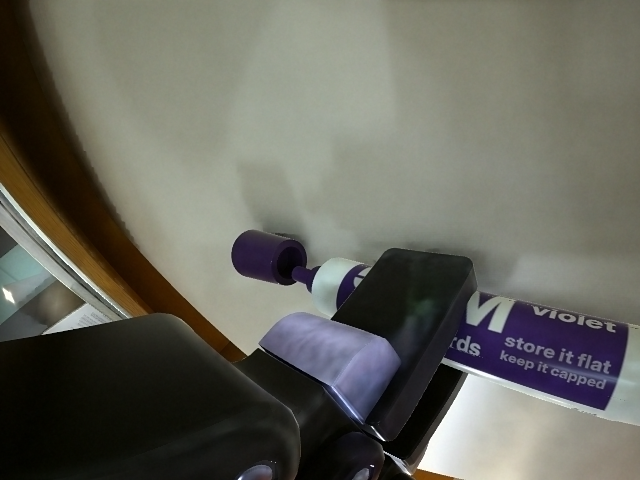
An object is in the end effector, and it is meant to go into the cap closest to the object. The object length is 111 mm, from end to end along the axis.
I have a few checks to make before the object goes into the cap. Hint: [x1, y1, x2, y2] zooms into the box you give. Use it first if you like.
[260, 220, 400, 360]
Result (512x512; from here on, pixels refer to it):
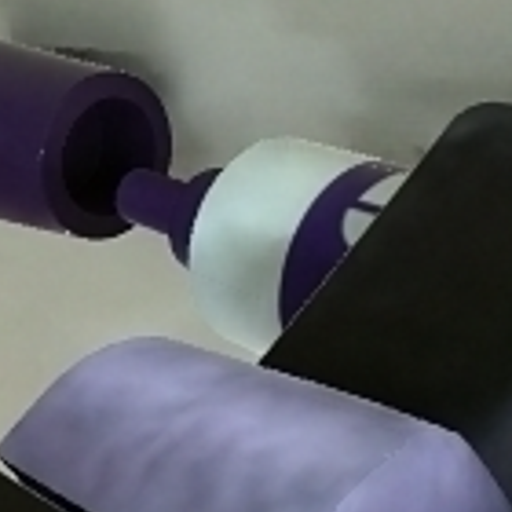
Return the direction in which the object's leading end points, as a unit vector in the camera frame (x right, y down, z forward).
[-0.65, -0.13, 0.75]
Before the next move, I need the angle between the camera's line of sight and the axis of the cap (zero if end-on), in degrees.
41°
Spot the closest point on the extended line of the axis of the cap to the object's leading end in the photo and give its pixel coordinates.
[128, 161]
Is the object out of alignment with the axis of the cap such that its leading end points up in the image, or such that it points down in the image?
Up
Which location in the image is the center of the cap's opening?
[110, 157]
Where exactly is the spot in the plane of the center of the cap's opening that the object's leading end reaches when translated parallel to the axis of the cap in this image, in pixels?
[107, 185]
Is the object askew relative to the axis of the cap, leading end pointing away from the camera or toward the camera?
Away
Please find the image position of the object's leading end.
[125, 190]
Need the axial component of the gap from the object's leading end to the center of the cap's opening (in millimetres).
2.5 mm
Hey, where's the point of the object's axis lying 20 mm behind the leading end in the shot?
[276, 243]
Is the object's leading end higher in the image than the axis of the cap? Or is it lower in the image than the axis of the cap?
Lower
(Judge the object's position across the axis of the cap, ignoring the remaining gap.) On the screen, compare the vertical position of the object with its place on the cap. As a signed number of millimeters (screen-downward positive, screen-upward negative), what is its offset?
+2.6 mm
